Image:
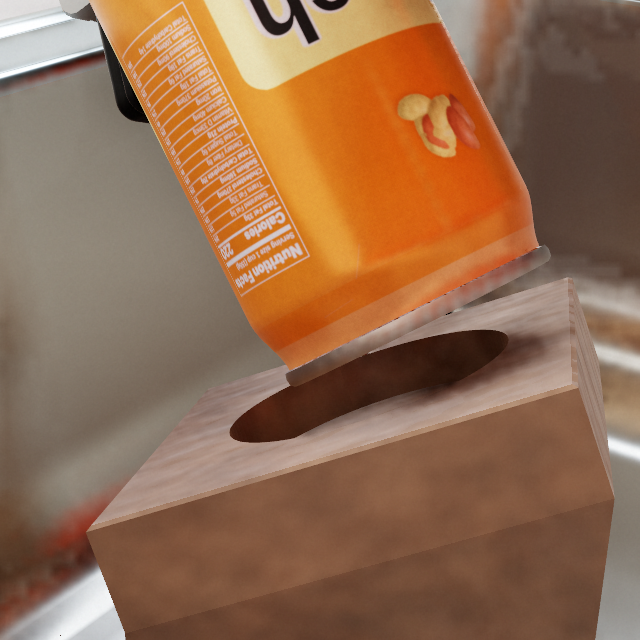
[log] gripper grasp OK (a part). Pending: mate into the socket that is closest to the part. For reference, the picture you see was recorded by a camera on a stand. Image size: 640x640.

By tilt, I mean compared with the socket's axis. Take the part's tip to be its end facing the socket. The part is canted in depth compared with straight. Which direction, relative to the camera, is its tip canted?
Toward the camera

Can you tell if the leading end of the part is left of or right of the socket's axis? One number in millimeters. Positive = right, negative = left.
13

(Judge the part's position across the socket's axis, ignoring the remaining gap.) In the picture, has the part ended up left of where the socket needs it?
No

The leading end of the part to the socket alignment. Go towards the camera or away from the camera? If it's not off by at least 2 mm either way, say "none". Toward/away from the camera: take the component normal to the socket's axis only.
Away

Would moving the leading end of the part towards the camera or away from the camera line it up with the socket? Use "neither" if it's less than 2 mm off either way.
Away

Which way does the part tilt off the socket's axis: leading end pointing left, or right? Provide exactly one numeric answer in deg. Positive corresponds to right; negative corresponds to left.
7

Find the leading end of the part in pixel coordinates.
(421, 323)

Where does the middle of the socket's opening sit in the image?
(367, 383)

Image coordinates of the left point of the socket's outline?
(229, 431)

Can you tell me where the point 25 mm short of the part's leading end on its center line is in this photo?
(360, 201)

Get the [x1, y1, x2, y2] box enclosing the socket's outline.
[229, 329, 508, 442]

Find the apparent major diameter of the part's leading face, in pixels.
292

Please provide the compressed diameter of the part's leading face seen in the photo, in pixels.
7

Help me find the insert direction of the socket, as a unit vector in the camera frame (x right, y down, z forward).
[0.33, 0.93, 0.16]

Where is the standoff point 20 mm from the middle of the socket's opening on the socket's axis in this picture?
(333, 285)

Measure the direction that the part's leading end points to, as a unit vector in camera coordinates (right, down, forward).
[0.45, 0.89, -0.02]

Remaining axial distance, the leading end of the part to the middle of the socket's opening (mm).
9 mm

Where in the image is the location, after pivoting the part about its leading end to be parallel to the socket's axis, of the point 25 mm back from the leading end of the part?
(377, 194)
